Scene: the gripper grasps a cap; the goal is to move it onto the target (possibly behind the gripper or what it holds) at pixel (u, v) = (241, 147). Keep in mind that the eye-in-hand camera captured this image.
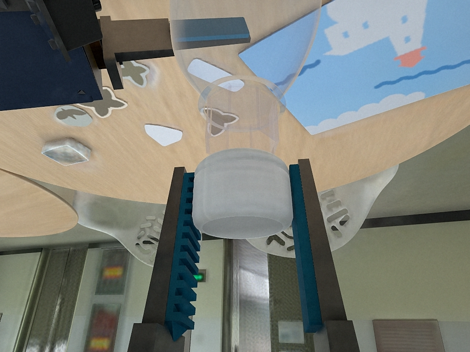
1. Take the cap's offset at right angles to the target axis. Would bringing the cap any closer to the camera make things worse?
No
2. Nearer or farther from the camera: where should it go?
nearer
